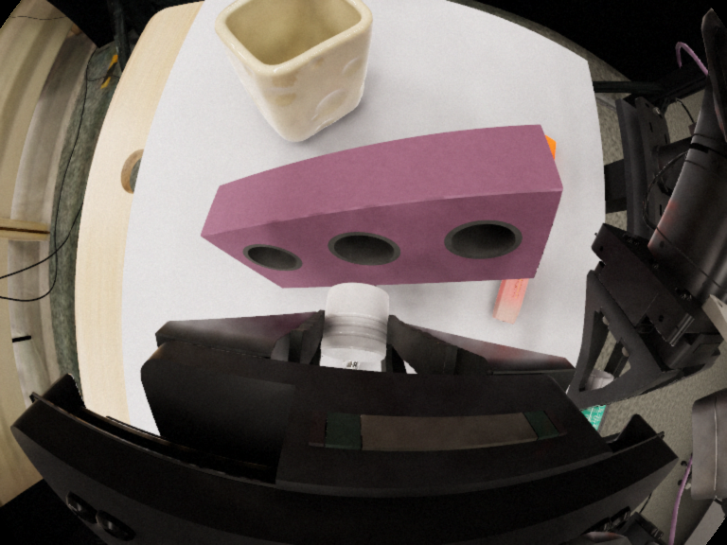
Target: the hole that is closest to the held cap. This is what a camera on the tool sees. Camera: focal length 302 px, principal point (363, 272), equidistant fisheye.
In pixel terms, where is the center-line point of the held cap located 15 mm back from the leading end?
(355, 330)
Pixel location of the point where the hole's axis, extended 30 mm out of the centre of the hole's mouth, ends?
(356, 317)
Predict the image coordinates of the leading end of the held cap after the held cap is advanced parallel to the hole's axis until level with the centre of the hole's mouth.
(363, 251)
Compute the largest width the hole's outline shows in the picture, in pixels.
61
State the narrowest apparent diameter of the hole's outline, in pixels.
27
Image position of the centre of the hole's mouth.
(364, 250)
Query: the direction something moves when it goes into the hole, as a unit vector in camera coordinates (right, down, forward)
[0.10, -0.92, 0.38]
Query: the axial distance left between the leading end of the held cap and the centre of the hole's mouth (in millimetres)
20
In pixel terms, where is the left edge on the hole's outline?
(333, 247)
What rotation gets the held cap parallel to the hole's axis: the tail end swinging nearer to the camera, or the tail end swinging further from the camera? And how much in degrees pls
5.2° further
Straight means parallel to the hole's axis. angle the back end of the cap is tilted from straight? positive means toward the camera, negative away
+5.2°
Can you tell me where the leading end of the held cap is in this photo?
(358, 295)
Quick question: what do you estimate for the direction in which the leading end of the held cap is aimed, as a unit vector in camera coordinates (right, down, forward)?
[0.08, -0.88, 0.46]
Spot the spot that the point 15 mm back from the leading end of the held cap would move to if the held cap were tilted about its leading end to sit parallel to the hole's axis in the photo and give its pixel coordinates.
(354, 331)
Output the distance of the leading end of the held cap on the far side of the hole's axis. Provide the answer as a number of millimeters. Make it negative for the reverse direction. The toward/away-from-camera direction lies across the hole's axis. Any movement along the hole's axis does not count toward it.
1
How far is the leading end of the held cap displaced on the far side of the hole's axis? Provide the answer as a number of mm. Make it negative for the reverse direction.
1
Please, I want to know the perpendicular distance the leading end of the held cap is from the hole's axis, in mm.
1
